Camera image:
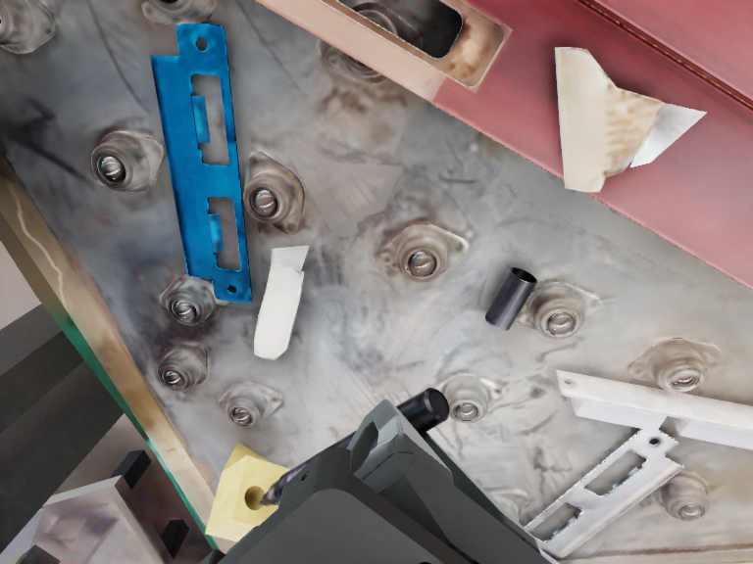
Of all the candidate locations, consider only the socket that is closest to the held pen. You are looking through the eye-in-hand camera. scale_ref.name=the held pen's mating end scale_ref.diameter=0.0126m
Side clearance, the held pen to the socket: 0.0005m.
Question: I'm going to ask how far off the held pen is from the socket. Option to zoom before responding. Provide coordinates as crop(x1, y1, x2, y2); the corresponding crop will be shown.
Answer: crop(210, 464, 310, 564)
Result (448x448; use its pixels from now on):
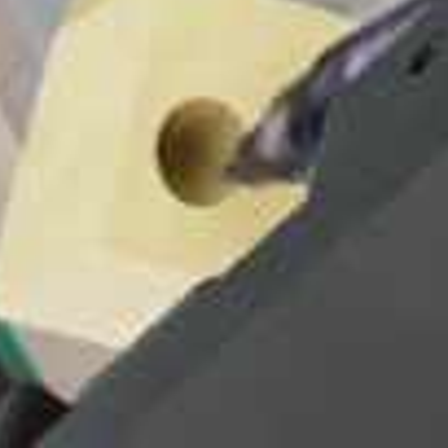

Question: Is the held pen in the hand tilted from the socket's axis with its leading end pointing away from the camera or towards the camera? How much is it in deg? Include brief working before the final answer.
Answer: If it were straight, the held pen would be seen about 29° from end-on
It's seen about 32° from end-on
Its tail end leans 32 - 29 = 3° away from the camera, so its leading end points towards the camera
=> towards, 3 degrees

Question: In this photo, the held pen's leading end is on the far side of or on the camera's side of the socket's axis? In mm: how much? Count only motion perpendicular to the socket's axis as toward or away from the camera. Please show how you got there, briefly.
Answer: Leading end at (229, 177), socket at (203, 151)
Gap along the axis ≈ 14.2 mm
Pushed straight in, it lands at (177, 204)
Its miss has a component of 43.4 px towards the camera
Scale that way ≈ 7.32 px/mm
Offset = 43.4 / 7.32 = 5.9 mm
=> camera's side, 5.9 mm

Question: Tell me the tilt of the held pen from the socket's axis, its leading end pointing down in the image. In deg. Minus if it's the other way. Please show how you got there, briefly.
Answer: Leading end at (229, 177)
10 mm back along its center line: (270, 153)
If it were straight, that would be at (267, 156)
The difference has a component of 1.1 px up in the image
At about 8.53 px/mm, that's 1.1 / 8.53 = 0.1 mm
Its tail end leans asin(0.1 / 10) = 1° that way, so its leading end points down in the image
=> 1
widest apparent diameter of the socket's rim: 110 px
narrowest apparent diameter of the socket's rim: 95 px
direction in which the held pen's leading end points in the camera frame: [-0.64, 0.54, 0.54]
